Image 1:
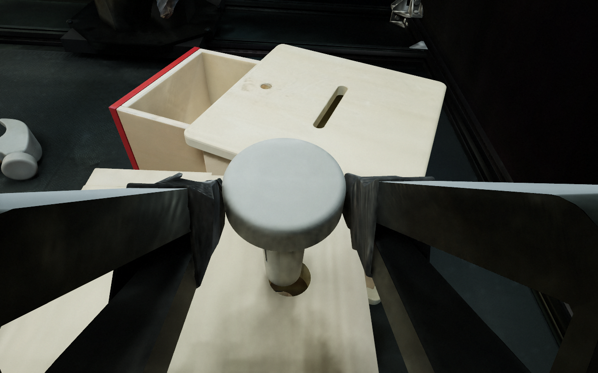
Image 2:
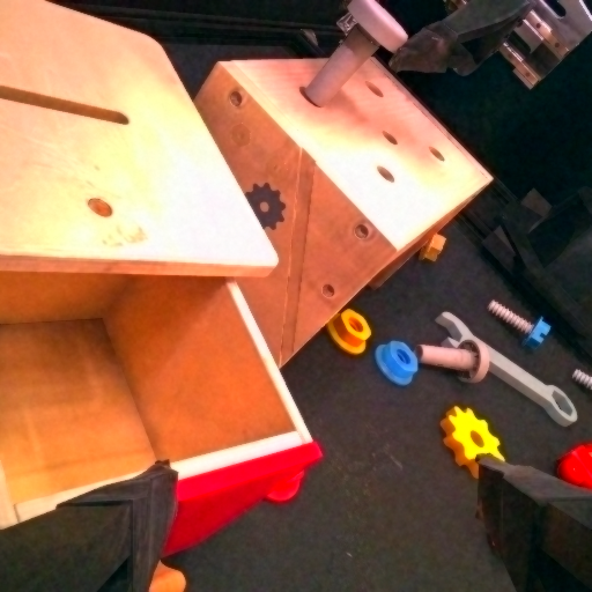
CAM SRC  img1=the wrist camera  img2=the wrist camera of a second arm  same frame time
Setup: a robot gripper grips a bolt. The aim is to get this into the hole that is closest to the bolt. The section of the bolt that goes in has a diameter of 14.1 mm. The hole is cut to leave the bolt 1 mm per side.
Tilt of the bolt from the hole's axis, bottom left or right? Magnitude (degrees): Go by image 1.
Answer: right, 1°
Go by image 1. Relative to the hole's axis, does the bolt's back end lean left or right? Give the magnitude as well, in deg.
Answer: left, 1°
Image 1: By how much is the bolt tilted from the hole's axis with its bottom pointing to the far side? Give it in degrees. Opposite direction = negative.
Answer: +5
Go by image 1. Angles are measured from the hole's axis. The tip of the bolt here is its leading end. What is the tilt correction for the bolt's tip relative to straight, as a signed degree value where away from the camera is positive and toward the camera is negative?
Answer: -5°
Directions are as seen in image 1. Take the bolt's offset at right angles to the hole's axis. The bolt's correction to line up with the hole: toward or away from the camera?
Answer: Toward
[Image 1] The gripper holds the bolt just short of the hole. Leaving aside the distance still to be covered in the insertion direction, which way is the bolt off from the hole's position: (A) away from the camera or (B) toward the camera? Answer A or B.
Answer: A
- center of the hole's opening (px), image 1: (289, 276)
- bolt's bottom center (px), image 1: (283, 270)
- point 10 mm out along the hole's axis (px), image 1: (290, 262)
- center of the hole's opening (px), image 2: (311, 97)
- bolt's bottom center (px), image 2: (313, 98)
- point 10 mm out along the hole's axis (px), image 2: (322, 82)
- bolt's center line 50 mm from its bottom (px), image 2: (377, 23)
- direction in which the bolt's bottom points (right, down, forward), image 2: [-0.63, 0.62, 0.47]
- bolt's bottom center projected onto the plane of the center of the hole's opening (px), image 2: (312, 100)
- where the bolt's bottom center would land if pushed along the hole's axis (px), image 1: (283, 271)
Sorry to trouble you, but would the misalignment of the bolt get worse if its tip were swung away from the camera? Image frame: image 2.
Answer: No
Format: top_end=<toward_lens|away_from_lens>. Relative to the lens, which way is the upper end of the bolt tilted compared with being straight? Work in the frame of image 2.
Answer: top_end=away_from_lens
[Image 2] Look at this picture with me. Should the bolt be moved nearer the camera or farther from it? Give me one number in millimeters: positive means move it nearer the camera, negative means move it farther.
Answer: -3 mm
